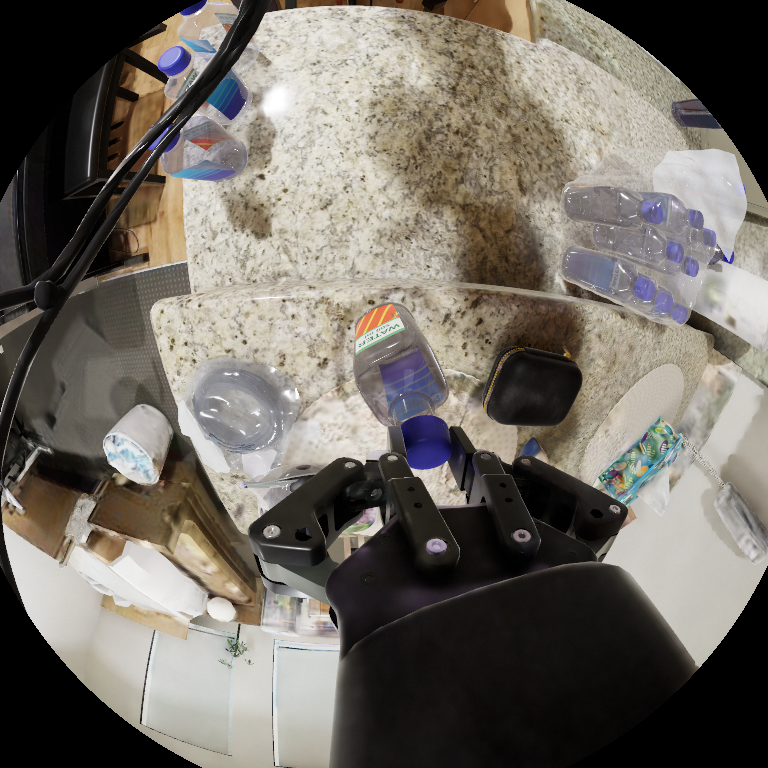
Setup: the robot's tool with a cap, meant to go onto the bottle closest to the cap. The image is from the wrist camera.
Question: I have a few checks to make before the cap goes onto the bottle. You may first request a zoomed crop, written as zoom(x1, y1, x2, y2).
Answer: zoom(360, 380, 460, 480)
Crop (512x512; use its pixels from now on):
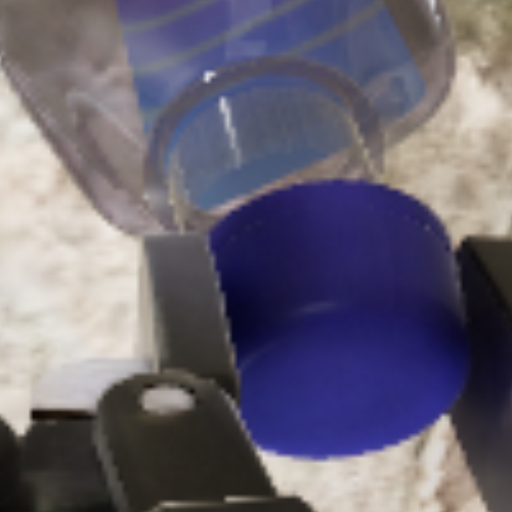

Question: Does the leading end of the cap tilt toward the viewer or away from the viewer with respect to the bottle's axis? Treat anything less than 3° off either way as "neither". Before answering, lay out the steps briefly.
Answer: Leading end at (322, 269)
10 mm back along its center line: (331, 336)
If it were straight, that would be at (340, 327)
The difference has a component of 6.7 px away from the viewer
At about 6.26 px/mm, that's 6.7 / 6.26 = 1.1 mm
Its back end leans asin(1.1 / 10) = 6° that way, so its leading end points toward the viewer
Answer: toward

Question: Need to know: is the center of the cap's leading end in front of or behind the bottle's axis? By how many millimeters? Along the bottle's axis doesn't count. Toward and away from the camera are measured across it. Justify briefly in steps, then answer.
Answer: Leading end at (322, 269), bottle at (286, 235)
Gap along the axis ≈ 7.7 mm
Pushed straight on, it lands at (308, 228)
Its miss has a component of 0.6 px toward the viewer
Scale that way ≈ 6.24 px/mm
Offset = 0.6 / 6.24 = 0.1 mm
Answer: in front, 0.1 mm

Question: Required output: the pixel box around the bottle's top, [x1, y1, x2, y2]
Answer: [182, 150, 389, 314]

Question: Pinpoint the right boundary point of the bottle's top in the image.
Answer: (388, 203)

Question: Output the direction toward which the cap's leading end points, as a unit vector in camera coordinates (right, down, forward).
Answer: [-0.01, -0.63, 0.77]

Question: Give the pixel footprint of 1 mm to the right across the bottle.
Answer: 8.3

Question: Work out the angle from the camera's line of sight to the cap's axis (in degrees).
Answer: 49°

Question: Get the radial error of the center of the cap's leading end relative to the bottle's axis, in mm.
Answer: 2.8 mm
